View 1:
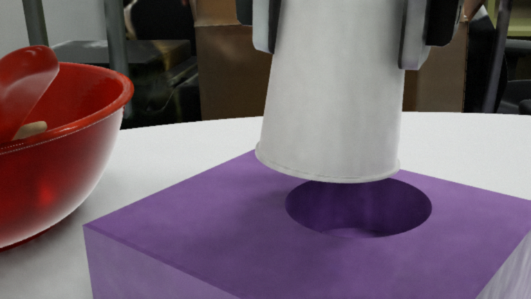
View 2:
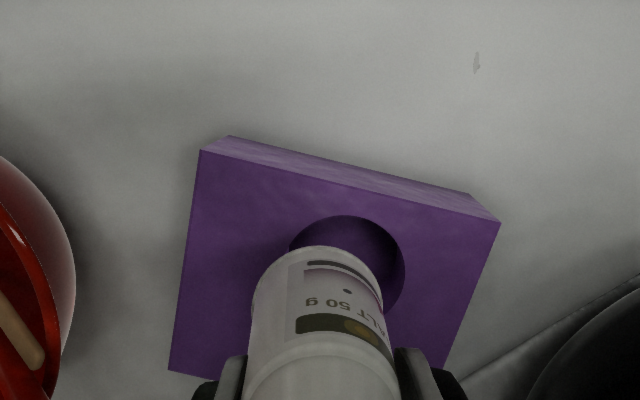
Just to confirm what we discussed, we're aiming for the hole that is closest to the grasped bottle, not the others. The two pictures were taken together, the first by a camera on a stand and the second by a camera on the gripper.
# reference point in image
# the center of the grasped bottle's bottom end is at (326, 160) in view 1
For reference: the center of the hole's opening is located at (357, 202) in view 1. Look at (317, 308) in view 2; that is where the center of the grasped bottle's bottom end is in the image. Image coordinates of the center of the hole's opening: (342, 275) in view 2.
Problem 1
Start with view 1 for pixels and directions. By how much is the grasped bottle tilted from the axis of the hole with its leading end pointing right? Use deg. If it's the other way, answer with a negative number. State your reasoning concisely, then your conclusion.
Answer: Leading end at (326, 160)
30 mm back along its center line: (337, 66)
If it were straight, that would be at (327, 67)
The difference has a component of 9.0 px right
At about 3.34 px/mm, that's 9.0 / 3.34 = 2.7 mm
Its back end leans asin(2.7 / 30) = 5° that way, so its leading end points left
So: -5
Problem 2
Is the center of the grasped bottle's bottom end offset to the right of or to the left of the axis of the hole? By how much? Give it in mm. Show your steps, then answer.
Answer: Leading end at (326, 160), hole at (357, 202)
Gap along the axis ≈ 15.2 mm
Pushed straight in, it lands at (326, 203)
Its miss has a component of 31.0 px left
Scale that way ≈ 3.09 px/mm
Offset = 31.0 / 3.09 = 10.0 mm
So: Left, 10.0 mm
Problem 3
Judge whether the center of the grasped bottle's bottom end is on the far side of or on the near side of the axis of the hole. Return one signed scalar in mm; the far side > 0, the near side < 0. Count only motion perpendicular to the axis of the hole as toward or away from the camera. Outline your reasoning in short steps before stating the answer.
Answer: View 1: leading end at (326, 160), hole at (357, 202)
View 2: leading end at (317, 308), hole at (342, 275)
Let g be the gap along the axis, d the offset away from view 1's camera, and s the offset to the right in view 1
s ≈ -10.0 mm
In view 1 it looks 12.8 mm out along the axis: 0.9 g + 0.43 d + 0.01 s = 12.8
In view 2 it looks 11.3 mm out along the axis: 0.47 g - 0.85 d - 0.25 s = 11.3
Solving: g = 15.3 mm, d = -1.9 mm
So: -1.9
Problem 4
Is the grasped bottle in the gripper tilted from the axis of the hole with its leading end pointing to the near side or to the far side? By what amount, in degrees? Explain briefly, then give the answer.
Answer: Leading end at (326, 160)
30 mm back along its center line: (337, 66)
If it were straight, that would be at (327, 67)
The difference has a component of 1.4 px to the far side
At about 0.73 px/mm, that's 1.4 / 0.73 = 1.9 mm
Its back end leans asin(1.9 / 30) = 4° that way, so its leading end points to the near side
So: Near side, 4°
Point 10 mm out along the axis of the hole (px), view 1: (358, 174)
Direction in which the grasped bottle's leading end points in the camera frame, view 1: [-0.07, 0.95, 0.29]
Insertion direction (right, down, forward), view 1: [0.02, 0.94, 0.35]
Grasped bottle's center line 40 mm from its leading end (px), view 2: (318, 384)
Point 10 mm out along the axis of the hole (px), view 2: (343, 288)
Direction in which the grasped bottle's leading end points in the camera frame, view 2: [-0.02, -0.21, 0.98]
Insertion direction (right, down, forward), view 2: [0.05, -0.29, 0.95]
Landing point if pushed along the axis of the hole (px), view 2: (319, 286)
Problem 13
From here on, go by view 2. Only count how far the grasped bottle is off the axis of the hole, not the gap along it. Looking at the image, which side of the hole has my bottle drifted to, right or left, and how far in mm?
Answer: Left, 8.8 mm
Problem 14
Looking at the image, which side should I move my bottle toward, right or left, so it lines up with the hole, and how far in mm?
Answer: Right, 8.8 mm
